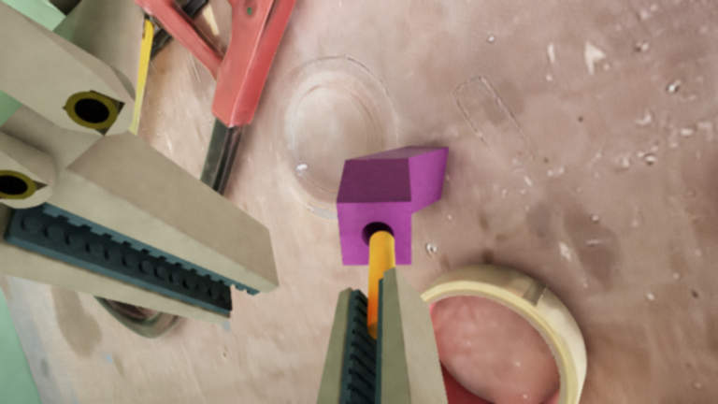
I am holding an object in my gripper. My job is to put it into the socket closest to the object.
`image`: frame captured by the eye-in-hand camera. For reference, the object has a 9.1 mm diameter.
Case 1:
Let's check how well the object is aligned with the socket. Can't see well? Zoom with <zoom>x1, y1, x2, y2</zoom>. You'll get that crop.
<zoom>330, 170, 440, 280</zoom>
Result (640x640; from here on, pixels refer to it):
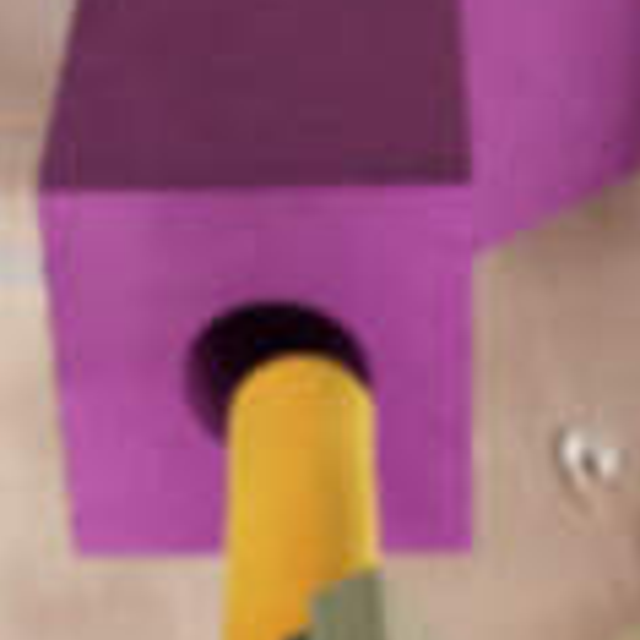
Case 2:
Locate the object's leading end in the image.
[301, 388]
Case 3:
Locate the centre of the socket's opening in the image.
[276, 381]
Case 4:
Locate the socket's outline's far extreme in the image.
[273, 458]
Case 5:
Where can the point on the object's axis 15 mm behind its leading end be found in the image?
[302, 548]
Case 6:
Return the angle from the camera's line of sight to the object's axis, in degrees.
39
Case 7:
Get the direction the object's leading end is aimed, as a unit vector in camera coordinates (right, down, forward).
[0.04, -0.57, 0.82]
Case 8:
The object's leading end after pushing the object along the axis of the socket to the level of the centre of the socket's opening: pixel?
[303, 345]
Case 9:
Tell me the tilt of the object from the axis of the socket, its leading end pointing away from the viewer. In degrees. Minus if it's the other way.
-4
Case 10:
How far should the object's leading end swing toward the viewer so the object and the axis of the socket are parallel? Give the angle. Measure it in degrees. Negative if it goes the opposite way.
-4
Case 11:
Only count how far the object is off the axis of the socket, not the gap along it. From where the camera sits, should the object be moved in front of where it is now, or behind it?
behind
